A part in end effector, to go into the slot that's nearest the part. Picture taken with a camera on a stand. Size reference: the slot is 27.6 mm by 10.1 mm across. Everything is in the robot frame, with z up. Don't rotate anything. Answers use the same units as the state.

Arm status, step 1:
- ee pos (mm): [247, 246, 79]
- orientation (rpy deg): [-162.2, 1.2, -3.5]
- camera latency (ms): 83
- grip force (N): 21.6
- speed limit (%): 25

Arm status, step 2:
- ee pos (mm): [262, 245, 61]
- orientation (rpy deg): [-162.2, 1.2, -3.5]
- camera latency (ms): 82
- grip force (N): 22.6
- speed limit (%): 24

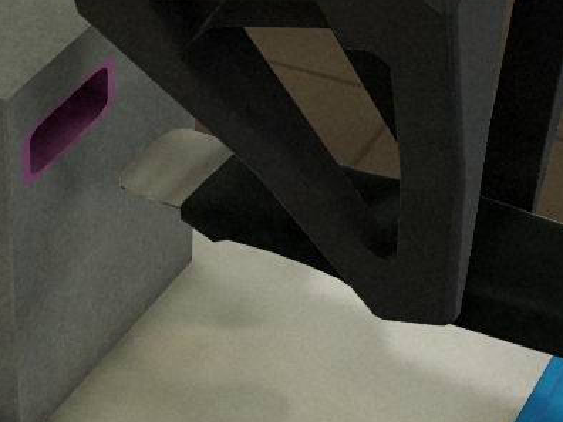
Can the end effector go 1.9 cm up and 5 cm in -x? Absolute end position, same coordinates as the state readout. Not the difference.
[212, 245, 80]
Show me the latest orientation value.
[-162.2, 1.2, -3.5]
